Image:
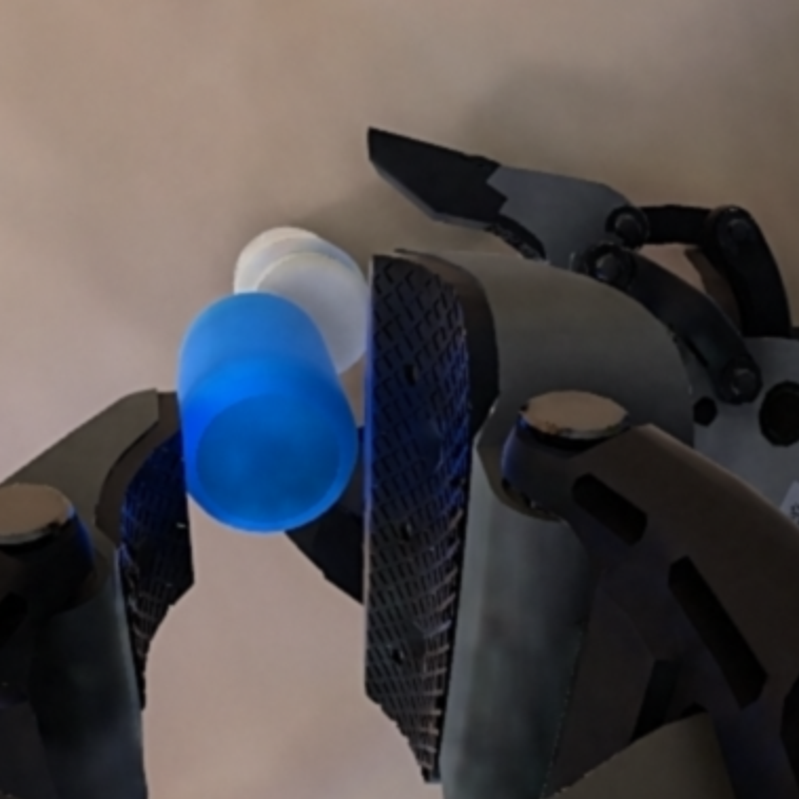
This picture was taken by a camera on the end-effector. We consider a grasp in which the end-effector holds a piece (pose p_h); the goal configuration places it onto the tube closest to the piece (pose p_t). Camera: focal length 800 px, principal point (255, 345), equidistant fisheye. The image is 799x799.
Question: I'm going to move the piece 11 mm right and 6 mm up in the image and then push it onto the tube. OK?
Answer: No. Tilt the piece's tail end 7.5 deg up in the image, pivoting on its leading end. Then make that move, and slide it straight on.
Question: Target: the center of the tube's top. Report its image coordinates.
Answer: (313, 320)
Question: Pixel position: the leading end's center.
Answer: (253, 362)
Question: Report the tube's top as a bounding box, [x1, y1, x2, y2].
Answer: [250, 257, 375, 381]
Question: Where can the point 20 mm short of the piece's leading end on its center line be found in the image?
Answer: (260, 410)
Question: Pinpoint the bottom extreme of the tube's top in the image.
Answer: (312, 382)
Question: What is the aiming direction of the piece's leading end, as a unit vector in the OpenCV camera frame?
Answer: [-0.05, -0.32, 0.95]
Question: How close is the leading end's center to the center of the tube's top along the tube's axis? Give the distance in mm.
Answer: Unclear when looking along the axis: probably 0 to 11 mm. A side view would settle it.
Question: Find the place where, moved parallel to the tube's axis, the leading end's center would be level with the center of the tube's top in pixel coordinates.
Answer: (252, 356)
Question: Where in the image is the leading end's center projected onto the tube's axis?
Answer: (316, 325)
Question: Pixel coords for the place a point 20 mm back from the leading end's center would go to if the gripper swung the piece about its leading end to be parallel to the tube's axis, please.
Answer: (258, 393)
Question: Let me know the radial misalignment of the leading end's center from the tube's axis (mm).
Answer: 12
